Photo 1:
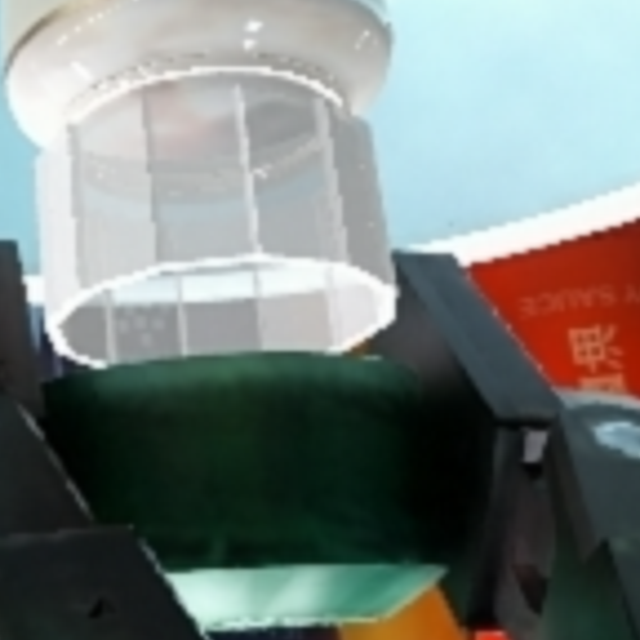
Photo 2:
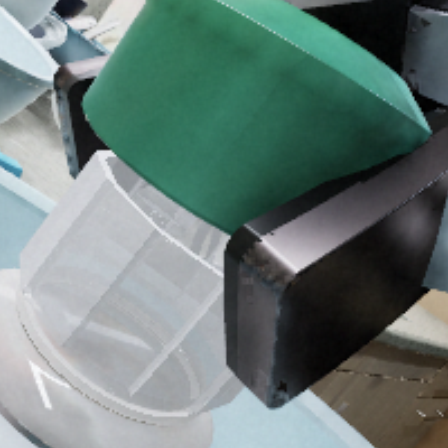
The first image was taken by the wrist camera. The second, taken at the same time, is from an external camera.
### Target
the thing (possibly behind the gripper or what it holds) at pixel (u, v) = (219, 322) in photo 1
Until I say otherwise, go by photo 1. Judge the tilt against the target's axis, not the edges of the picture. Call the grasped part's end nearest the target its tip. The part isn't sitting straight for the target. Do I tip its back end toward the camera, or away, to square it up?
Toward
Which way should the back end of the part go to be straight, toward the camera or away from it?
Toward the camera, by 7°.
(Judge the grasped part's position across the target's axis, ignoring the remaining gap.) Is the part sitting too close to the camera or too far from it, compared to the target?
Too far
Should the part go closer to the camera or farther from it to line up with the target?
Closer
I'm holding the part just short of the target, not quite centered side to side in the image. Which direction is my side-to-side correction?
Rightward.
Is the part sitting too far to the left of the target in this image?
Yes
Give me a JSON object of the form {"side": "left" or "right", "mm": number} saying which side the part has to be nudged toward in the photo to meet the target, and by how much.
{"side": "right", "mm": 1.9}
